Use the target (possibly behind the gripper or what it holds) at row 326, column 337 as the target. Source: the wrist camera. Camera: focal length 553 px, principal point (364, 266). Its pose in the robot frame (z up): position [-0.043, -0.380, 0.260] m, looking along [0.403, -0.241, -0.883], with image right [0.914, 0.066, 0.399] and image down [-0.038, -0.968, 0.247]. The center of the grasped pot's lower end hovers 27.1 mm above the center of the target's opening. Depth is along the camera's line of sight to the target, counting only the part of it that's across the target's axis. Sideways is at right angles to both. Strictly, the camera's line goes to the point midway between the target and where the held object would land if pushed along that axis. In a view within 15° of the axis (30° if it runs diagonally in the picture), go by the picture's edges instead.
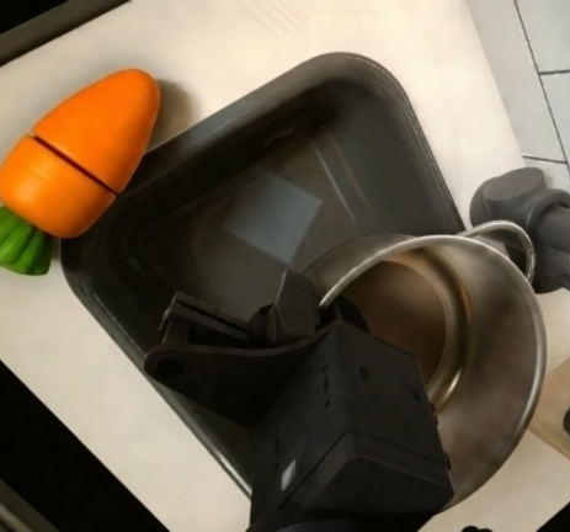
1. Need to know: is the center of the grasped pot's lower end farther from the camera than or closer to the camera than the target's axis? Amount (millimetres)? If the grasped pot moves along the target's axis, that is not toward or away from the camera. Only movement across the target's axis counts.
Farther, 6 mm
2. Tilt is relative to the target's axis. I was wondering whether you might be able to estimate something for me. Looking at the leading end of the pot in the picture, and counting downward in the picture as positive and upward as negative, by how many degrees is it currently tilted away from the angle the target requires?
+3°
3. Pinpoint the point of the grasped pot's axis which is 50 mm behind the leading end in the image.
(426, 383)
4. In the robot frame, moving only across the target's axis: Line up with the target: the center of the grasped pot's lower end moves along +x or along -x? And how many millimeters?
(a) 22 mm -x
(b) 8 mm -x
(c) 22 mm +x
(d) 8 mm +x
b
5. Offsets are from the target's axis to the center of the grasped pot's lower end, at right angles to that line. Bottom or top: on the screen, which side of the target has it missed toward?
top
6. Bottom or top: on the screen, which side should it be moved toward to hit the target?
bottom
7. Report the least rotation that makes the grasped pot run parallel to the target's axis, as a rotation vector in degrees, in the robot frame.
[3, -1, 0]
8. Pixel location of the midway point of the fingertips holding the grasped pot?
(306, 302)
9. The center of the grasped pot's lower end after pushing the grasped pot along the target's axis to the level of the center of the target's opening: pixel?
(351, 324)
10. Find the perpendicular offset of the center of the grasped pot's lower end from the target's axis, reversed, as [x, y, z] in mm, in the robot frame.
[-8.1, -0.1, 0.0]
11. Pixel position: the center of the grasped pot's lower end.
(373, 344)
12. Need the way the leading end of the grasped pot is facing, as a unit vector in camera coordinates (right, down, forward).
[-0.42, -0.20, 0.89]
